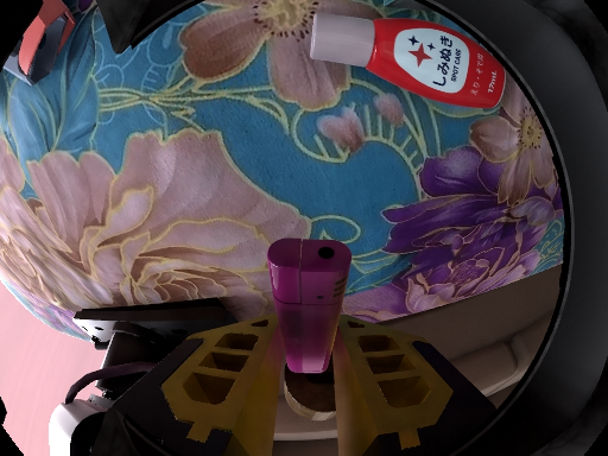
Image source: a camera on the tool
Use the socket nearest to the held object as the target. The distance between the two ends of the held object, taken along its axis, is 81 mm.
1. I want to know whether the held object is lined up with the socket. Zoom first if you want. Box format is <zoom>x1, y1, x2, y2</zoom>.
<zoom>250, 260, 400, 410</zoom>
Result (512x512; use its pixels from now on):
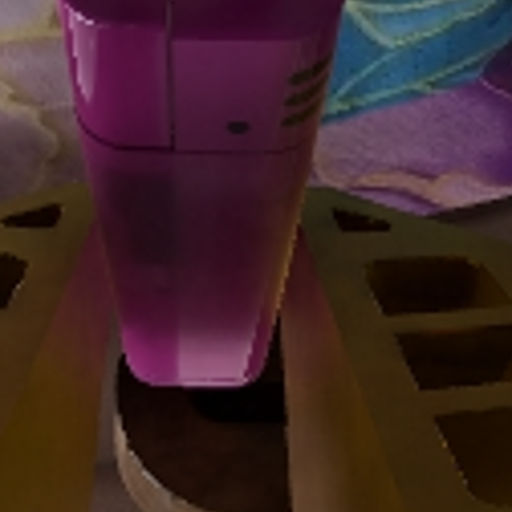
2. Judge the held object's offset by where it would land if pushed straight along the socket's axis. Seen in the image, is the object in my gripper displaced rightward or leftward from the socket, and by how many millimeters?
Leftward, 10.0 mm
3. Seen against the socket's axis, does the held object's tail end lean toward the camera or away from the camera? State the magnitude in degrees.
Toward, 3 deg
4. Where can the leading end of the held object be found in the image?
x=195, y=355
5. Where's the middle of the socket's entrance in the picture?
x=255, y=390
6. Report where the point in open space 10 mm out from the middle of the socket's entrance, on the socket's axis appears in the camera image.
x=264, y=369
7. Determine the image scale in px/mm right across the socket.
6.5
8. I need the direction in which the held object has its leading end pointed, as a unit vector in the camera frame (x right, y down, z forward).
[0.01, 0.76, 0.65]
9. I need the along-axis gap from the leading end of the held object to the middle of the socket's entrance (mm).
9.9 mm
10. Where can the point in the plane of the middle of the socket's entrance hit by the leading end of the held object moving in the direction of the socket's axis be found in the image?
x=191, y=376
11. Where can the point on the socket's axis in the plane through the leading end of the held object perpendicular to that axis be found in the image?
x=264, y=369
